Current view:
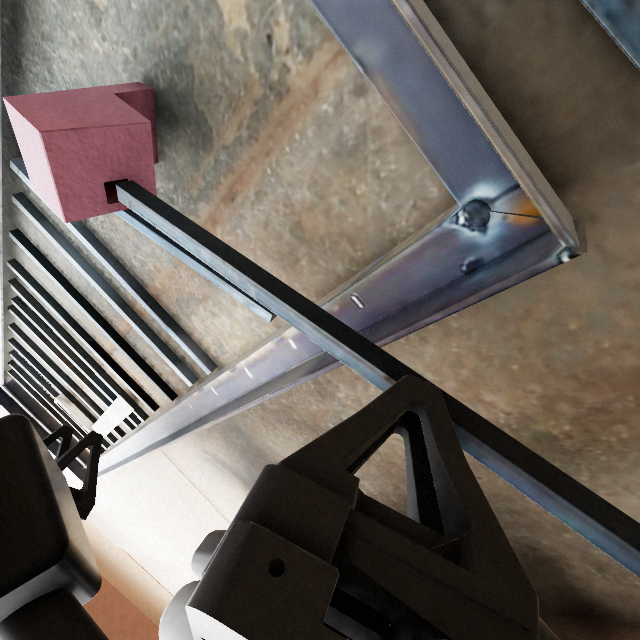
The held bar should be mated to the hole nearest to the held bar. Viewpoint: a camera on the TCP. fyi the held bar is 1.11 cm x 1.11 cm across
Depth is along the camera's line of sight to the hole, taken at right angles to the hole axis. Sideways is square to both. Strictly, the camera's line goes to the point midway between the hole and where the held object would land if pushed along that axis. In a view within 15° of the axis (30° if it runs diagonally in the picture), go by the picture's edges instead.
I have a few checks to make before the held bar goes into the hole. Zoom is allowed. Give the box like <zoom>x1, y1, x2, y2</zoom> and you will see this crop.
<zoom>80, 150, 180, 250</zoom>
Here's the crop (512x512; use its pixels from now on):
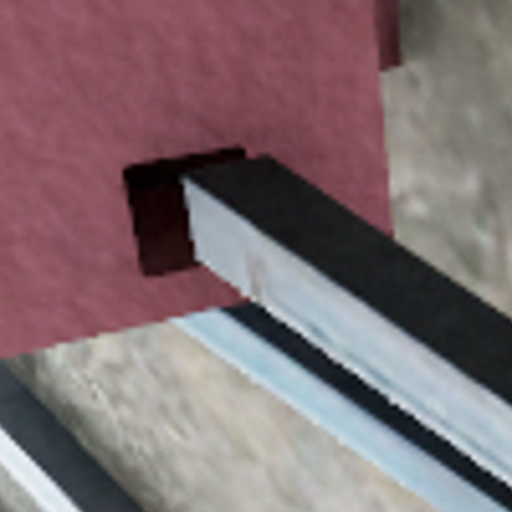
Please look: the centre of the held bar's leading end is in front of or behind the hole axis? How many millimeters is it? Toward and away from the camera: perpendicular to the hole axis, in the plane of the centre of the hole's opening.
3 mm in front
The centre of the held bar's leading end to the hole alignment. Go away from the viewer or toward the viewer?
away
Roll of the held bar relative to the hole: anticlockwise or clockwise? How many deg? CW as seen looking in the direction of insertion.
0°
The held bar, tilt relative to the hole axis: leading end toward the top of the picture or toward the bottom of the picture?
down
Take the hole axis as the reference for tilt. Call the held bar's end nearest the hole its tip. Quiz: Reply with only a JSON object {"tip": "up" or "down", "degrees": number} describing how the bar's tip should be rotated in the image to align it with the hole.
{"tip": "up", "degrees": 5}
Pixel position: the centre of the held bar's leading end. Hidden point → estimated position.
(232, 206)
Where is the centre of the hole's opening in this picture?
(194, 212)
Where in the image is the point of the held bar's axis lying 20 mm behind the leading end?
(334, 277)
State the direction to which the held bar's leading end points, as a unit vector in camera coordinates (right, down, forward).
[-0.77, -0.53, 0.35]
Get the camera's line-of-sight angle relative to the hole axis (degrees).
37
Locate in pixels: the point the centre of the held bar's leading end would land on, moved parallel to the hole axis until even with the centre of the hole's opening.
(200, 177)
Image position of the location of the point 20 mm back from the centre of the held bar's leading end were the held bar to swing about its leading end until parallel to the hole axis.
(324, 289)
